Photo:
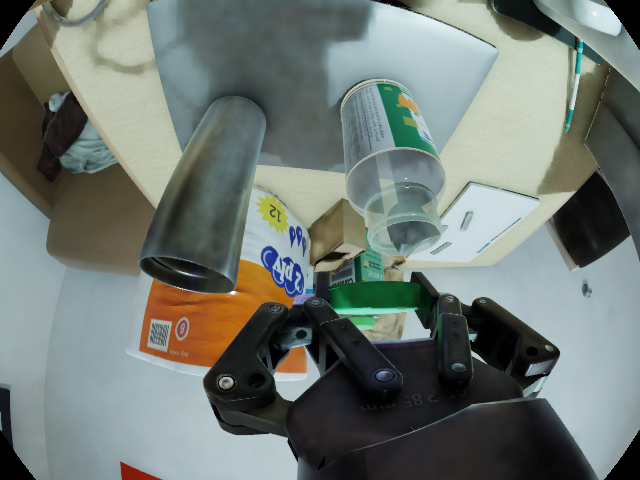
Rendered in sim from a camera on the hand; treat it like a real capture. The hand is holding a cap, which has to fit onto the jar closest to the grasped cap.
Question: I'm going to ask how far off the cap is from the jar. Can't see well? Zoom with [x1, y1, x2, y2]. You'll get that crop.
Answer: [280, 140, 510, 370]
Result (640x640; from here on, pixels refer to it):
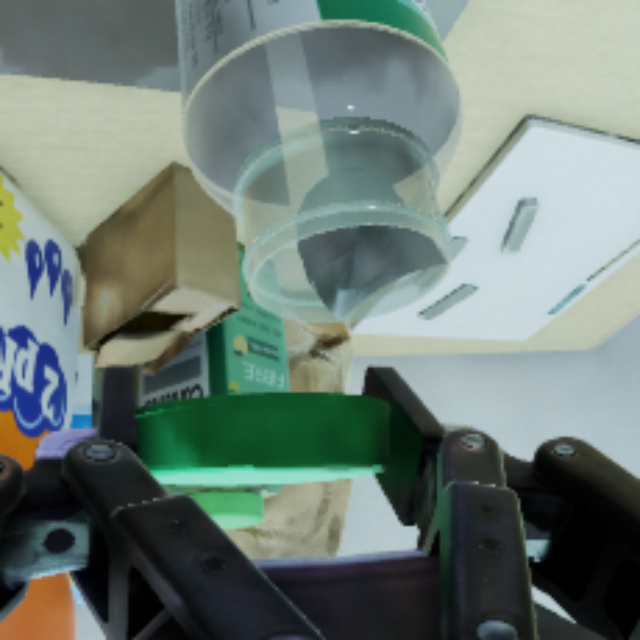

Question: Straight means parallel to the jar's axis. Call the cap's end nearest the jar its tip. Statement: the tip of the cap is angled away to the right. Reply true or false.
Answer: true

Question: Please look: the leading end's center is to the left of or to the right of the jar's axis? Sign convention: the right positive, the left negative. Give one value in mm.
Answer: -25.2

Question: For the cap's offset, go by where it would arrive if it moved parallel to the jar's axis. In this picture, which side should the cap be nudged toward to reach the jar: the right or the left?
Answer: It should be nudged toward the right.

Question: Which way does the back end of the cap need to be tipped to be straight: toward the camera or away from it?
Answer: The back end needs to be tipped toward the camera.

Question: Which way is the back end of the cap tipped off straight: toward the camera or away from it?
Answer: The back end is tipped away from the camera.

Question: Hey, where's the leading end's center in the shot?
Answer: (258, 416)

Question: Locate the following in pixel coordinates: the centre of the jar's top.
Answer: (350, 279)

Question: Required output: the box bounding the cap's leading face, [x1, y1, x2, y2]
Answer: [126, 392, 389, 433]

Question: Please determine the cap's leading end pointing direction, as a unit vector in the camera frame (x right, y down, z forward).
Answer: [0.02, -0.94, 0.34]

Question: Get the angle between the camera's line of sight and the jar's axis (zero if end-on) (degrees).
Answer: 63

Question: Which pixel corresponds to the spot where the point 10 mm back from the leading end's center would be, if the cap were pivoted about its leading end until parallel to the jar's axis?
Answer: (260, 459)

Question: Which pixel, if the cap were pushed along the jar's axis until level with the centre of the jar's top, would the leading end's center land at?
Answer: (248, 281)
